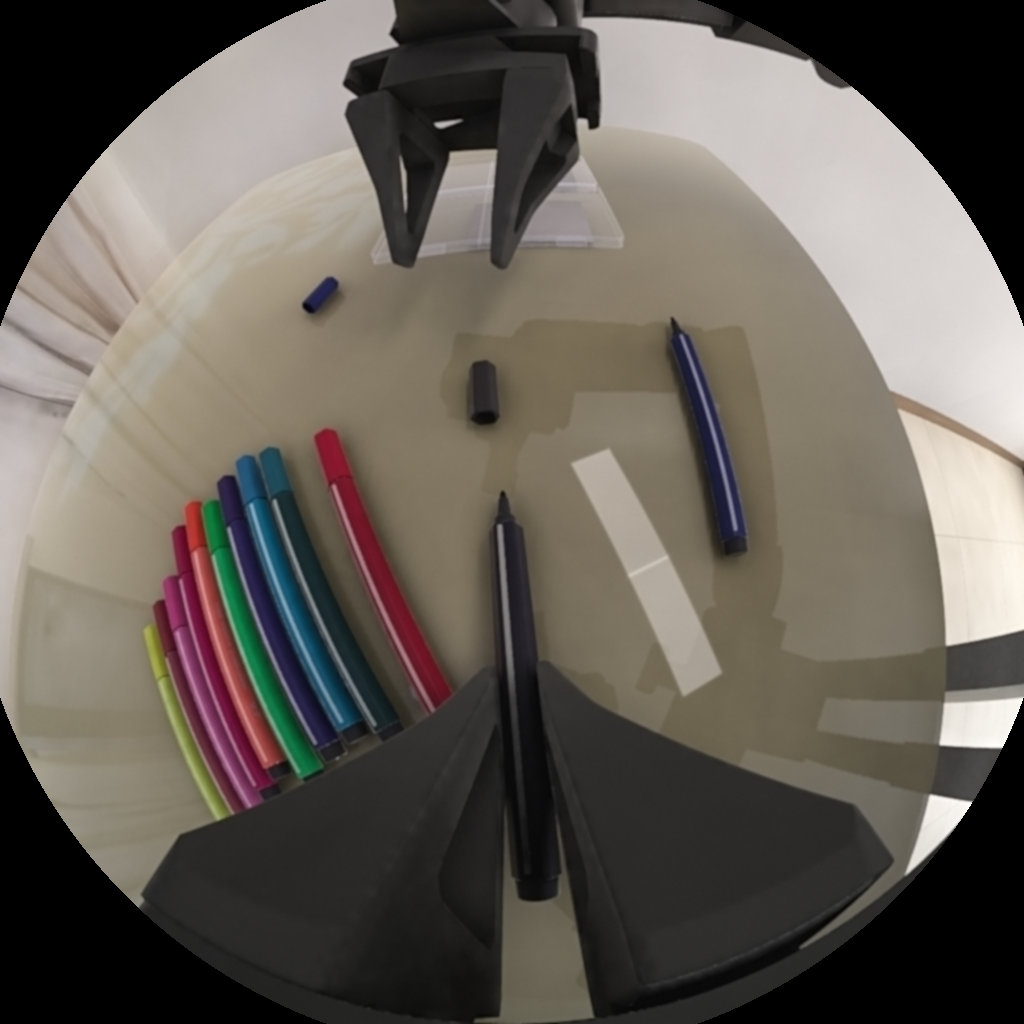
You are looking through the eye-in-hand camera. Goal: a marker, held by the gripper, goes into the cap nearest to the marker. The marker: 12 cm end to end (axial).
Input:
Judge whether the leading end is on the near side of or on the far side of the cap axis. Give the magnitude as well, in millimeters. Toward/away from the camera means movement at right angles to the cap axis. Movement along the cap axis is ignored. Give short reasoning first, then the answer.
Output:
Leading end at (502, 490), cap at (485, 417)
Gap along the axis ≈ 31.0 mm
Pushed straight in, it lands at (496, 416)
Its miss has a component of 0.8 px to the near side
Scale that way ≈ 1.51 px/mm
Offset = 0.8 / 1.51 = 0.5 mm
Answer: near side, 0.5 mm

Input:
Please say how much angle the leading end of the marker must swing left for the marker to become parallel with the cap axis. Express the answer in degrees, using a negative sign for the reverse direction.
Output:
0

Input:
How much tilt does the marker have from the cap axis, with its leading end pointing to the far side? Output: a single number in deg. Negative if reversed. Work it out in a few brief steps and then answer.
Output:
If it were straight, the marker would be seen about 66° from end-on
It's seen about 46° from end-on
Its tail end leans 66 - 46 = 20° to the near side, so its leading end points to the far side
Answer: +20

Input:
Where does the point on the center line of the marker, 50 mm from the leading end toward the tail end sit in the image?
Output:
(514, 626)

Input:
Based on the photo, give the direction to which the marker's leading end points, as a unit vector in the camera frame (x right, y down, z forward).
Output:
[-0.08, -0.75, 0.66]
